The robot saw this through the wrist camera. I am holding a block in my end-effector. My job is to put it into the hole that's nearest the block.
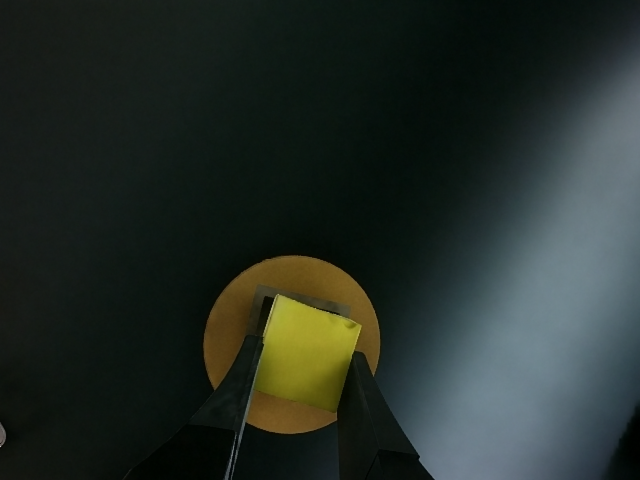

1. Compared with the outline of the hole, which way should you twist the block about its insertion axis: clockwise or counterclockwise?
Twist it counterclockwise.
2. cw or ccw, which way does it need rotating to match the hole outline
ccw
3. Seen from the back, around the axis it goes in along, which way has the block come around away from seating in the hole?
Clockwise
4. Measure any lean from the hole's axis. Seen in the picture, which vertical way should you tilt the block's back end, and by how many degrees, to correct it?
Down, 6°
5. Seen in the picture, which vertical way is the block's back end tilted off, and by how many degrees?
Up, 6°
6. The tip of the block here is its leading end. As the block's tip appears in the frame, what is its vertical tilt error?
Tip tilted down
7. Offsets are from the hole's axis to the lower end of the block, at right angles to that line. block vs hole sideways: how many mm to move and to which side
2.1 mm, left
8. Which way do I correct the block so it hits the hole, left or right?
left
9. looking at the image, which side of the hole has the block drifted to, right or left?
right
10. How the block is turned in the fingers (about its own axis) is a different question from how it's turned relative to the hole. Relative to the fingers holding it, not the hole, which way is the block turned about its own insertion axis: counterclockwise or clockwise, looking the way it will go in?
Clockwise
